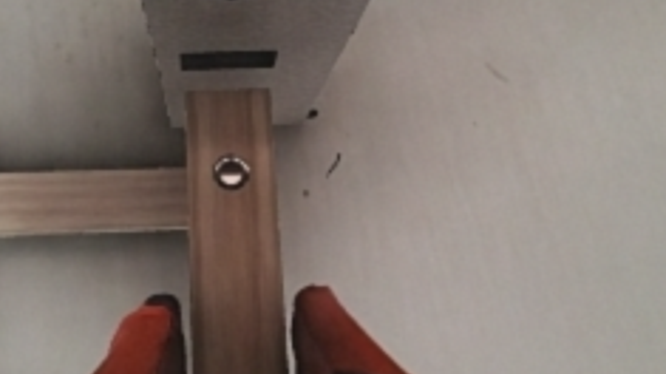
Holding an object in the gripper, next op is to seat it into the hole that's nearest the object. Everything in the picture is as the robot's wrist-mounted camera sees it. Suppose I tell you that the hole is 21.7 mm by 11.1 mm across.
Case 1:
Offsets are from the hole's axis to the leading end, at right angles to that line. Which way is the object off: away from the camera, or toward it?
toward
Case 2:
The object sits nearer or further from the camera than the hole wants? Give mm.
Nearer, 3.3 mm.
